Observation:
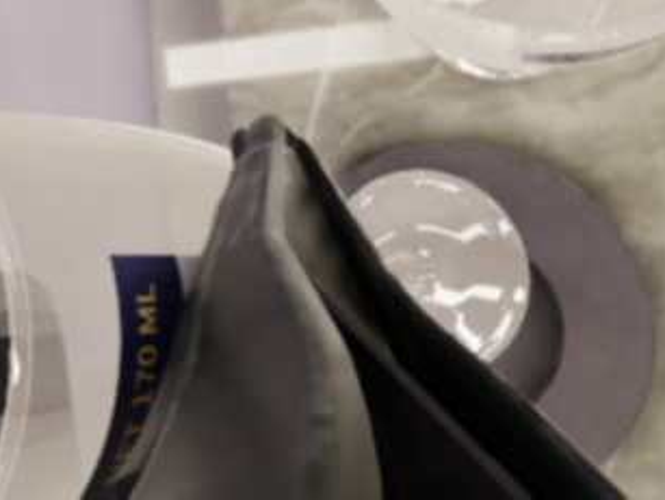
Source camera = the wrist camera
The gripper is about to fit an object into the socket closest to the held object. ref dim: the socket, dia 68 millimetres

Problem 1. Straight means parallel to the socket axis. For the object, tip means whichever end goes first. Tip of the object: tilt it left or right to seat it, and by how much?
Left by 12°
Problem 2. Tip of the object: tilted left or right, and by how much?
Right by 12°
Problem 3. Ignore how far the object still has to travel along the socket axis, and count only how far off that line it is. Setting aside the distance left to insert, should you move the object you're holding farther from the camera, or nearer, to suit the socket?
Farther
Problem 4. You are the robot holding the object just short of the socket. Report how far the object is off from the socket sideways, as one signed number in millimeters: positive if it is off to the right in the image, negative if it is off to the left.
-12.9 mm
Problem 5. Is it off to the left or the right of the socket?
left
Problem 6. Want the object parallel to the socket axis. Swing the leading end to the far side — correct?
no
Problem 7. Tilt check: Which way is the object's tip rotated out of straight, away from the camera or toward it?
The tip is rotated 10° away from the camera.
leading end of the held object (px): (421, 272)
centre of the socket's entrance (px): (452, 326)
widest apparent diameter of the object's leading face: 214 px
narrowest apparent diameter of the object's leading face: 199 px
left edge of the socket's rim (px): (351, 299)
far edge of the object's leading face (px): (398, 372)
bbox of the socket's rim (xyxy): [350, 225, 563, 427]
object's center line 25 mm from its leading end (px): (400, 274)
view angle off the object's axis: 14 degrees
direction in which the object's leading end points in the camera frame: [0.49, 0.17, 0.86]
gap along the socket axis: 8.7 mm
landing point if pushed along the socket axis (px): (423, 265)
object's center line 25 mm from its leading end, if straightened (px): (415, 293)
